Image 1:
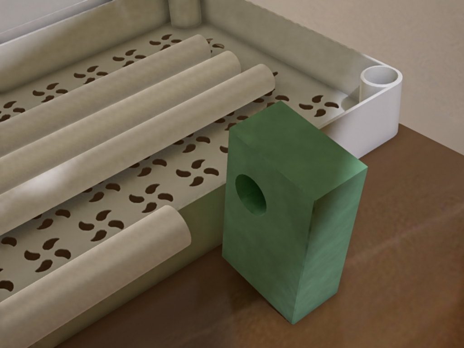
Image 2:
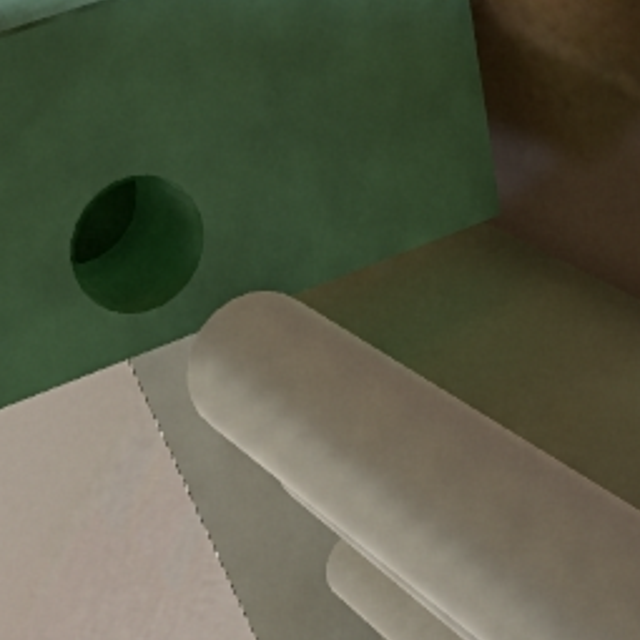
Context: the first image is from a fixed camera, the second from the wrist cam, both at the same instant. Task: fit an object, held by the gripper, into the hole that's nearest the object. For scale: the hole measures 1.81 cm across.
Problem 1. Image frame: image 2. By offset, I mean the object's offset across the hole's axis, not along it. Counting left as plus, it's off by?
-1.0 mm

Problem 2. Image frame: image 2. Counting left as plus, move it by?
1.0 mm

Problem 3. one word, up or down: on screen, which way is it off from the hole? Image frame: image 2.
down

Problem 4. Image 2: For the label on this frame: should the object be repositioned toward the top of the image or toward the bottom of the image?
Top
